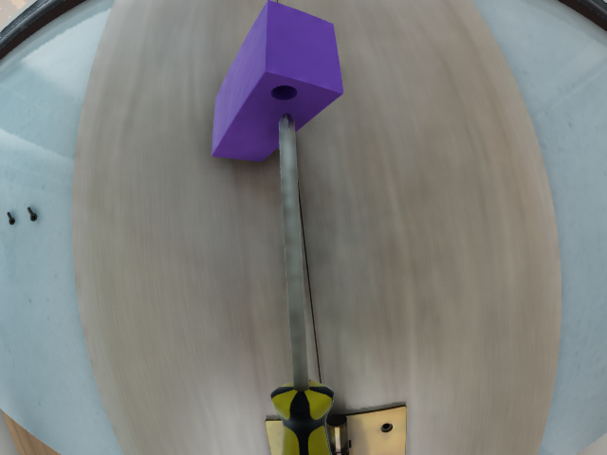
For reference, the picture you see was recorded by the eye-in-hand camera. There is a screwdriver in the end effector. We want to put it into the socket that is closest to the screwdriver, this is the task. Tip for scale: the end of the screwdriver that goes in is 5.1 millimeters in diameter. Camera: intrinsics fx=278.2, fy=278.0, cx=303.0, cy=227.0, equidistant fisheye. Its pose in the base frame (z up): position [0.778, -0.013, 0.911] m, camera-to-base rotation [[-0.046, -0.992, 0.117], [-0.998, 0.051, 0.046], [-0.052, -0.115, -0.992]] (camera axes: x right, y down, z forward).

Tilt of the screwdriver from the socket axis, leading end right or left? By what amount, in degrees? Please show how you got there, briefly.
Leading end at (286, 113)
50 mm back along its center line: (293, 268)
If it were straight, that would be at (291, 269)
The difference has a component of 1.7 px right
At about 3.37 px/mm, that's 1.7 / 3.37 = 0.5 mm
Its rear end leans asin(0.5 / 50) = 1° that way, so its leading end points left
Final answer: left, 1 degree
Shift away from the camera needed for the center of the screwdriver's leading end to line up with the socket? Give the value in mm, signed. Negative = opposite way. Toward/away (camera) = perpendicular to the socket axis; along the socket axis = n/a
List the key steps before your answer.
Leading end at (286, 113), socket at (284, 93)
Gap along the axis ≈ 3.4 mm
Pushed straight in, it lands at (286, 104)
Its miss has a component of 11.9 px farther from the camera
Scale that way ≈ 1.65 px/mm
Offset = 11.9 / 1.65 = 7.2 mm
Final answer: -7.2
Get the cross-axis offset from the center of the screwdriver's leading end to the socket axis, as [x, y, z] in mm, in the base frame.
[0.0, -0.2, 7.3]
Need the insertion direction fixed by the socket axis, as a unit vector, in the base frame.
[1.00, 0.00, 0.00]
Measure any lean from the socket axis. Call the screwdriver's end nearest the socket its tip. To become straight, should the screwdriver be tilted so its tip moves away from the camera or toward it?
It should be tilted so its tip moves away from the camera.
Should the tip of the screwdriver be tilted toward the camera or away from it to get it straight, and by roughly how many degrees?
Away from the camera, 4°
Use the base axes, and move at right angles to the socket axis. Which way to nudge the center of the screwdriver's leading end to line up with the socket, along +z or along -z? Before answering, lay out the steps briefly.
Move right ≈ -0.5 mm, along [0.00, -1.00, -0.10]
Move farther from the camera ≈ -7.2 mm, along [0.00, 0.10, -1.00]
z: -0.5 × -0.1 + -7.2 × -1.0 = 7.2 mm
Final answer: +z
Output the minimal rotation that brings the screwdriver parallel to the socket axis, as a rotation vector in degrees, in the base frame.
[0, 4, 0]
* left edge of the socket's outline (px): (270, 93)
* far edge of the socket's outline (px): (284, 100)
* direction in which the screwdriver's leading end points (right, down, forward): [-0.05, -1.00, 0.05]
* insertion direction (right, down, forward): [-0.05, -0.99, 0.12]
